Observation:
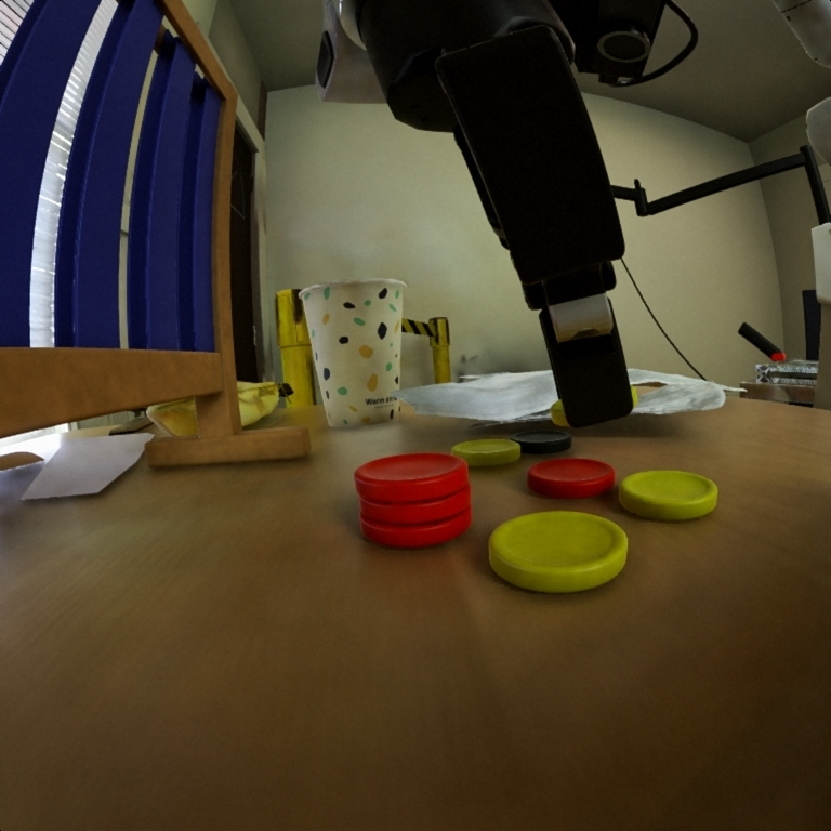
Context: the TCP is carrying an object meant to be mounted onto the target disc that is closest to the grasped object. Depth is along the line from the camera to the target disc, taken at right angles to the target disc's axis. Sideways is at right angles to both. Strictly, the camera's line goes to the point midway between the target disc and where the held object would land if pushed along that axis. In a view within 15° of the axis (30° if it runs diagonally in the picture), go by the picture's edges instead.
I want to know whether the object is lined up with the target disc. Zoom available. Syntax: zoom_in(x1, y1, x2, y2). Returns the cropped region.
zoom_in(490, 310, 750, 570)
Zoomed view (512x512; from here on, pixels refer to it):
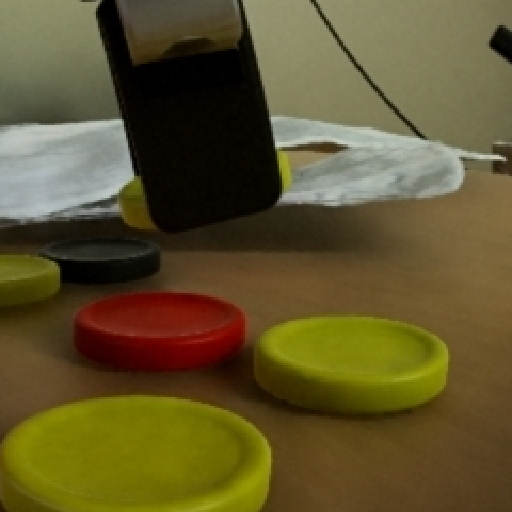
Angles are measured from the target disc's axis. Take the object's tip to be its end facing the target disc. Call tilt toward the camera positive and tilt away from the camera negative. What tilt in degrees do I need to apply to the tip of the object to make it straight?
+6°
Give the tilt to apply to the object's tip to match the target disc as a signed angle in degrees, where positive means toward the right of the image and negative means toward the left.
-12°
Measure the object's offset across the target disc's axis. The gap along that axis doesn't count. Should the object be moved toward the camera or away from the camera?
toward the camera
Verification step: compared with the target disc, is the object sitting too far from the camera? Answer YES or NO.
YES
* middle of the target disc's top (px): [159, 312]
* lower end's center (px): [207, 201]
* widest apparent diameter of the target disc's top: 175 px
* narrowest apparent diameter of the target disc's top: 49 px
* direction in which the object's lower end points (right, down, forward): [0.30, 0.94, 0.13]
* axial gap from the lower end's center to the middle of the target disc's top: 19.0 mm
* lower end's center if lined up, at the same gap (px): [158, 207]
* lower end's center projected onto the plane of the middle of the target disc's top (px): [207, 304]
